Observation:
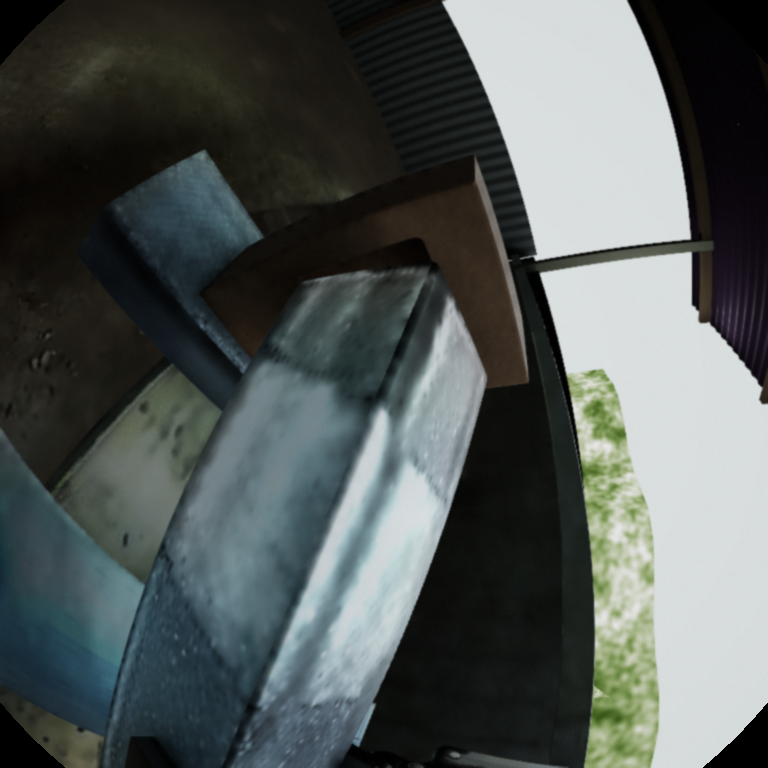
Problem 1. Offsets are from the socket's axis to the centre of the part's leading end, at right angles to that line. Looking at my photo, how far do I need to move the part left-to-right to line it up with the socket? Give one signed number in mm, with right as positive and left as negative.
-5 mm

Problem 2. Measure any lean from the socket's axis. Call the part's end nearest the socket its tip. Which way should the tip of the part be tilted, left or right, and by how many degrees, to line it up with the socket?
Left, 4 degrees

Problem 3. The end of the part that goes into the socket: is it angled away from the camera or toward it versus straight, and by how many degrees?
Toward the camera, 16°

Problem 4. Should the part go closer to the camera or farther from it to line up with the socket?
Farther

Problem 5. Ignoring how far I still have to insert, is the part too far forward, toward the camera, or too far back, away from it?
It's too far forward.

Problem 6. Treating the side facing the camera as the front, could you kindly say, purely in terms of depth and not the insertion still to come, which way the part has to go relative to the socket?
Toward the back
